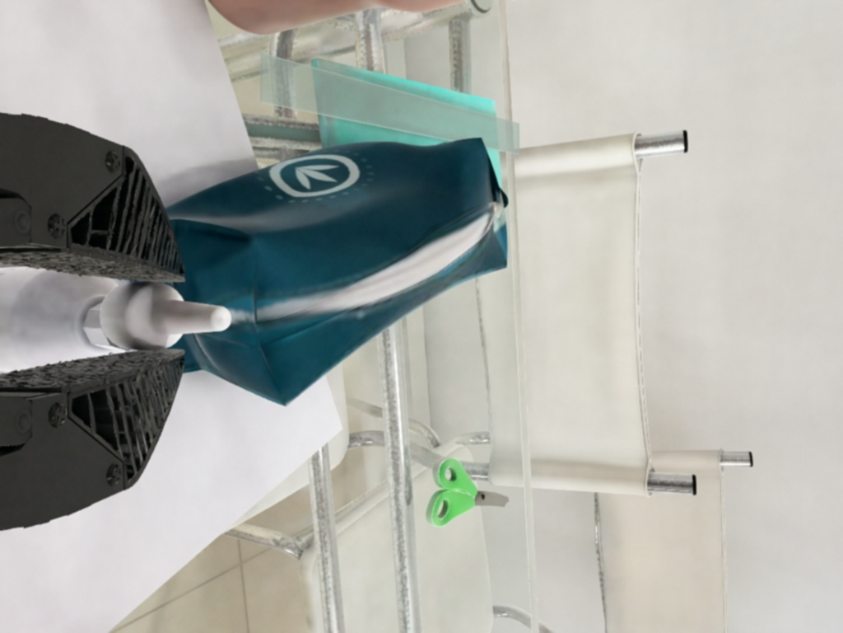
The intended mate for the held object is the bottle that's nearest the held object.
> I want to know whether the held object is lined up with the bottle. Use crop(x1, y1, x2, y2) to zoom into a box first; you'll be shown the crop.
crop(0, 180, 250, 430)
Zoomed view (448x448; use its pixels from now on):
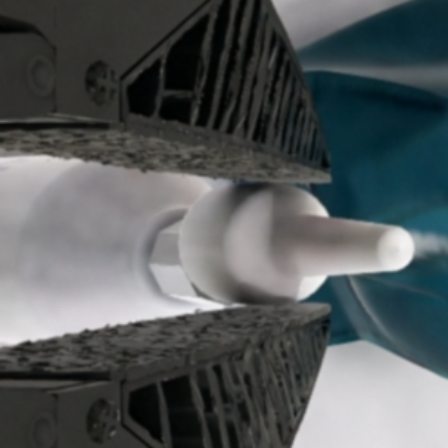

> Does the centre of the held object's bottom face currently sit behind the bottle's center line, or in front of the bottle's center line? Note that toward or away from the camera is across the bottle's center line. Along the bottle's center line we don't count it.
In front
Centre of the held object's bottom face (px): (235, 243)
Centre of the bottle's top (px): (226, 261)
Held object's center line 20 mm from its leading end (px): (307, 245)
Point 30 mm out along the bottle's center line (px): (330, 268)
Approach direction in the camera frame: [-0.80, -0.02, 0.61]
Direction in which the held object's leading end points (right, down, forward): [-0.80, -0.02, 0.60]
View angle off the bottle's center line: 29°
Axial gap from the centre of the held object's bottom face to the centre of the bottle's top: 7.6 mm
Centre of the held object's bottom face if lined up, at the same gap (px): (250, 263)
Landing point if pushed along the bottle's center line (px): (210, 242)
